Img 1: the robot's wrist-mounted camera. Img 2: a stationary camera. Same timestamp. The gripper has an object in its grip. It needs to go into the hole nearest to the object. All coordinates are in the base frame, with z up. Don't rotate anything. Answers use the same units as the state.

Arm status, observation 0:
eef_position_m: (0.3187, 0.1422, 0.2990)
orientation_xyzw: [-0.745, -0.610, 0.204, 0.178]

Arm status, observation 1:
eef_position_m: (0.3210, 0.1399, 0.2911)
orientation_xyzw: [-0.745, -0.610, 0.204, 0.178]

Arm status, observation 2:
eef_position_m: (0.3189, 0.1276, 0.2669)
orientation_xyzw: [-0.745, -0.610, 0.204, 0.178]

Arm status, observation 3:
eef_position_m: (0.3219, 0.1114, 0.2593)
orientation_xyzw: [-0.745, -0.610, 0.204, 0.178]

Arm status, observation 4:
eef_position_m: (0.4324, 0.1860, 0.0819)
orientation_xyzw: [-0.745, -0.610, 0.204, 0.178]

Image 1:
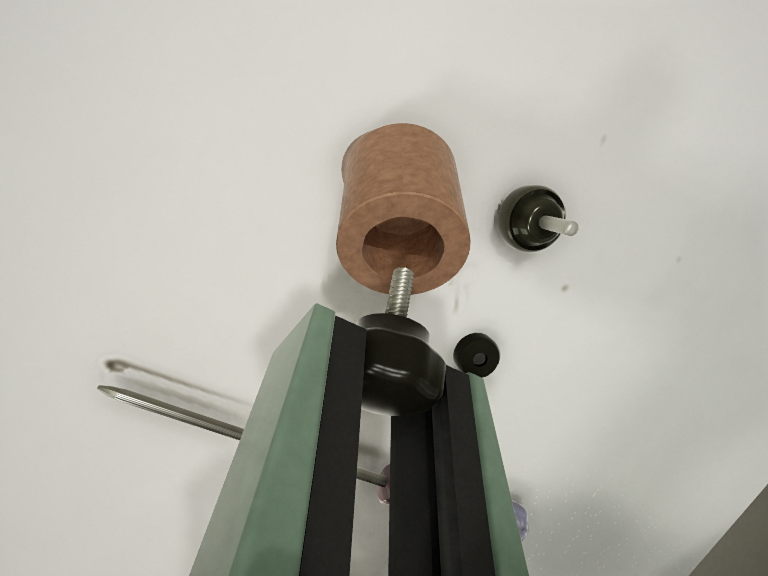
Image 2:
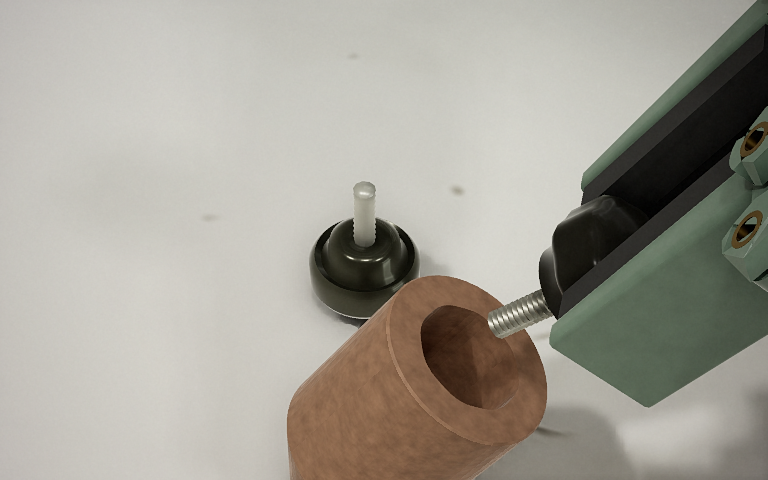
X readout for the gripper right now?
0.4324
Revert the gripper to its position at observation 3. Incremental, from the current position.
(-0.1105, -0.0746, 0.1774)
